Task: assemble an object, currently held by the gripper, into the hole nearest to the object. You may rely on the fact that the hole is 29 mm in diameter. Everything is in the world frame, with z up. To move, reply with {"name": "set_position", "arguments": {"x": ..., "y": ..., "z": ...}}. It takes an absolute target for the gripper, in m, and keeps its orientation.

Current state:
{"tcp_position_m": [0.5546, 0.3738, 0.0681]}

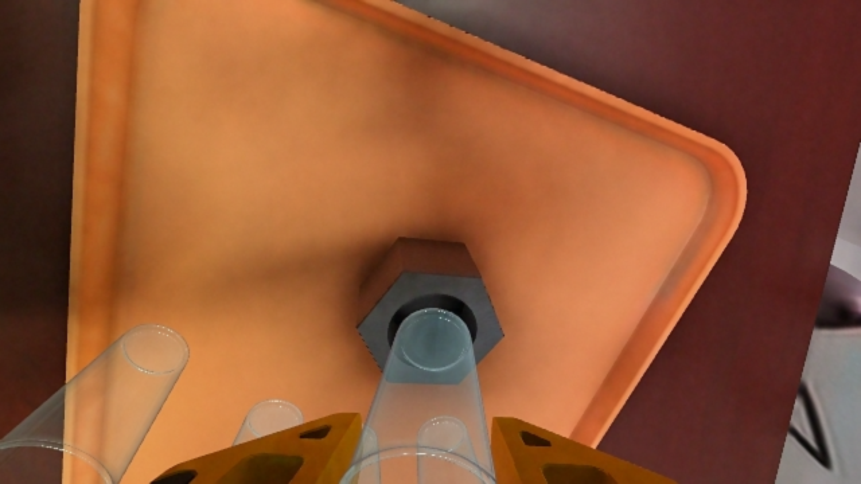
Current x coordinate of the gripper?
0.5546 m
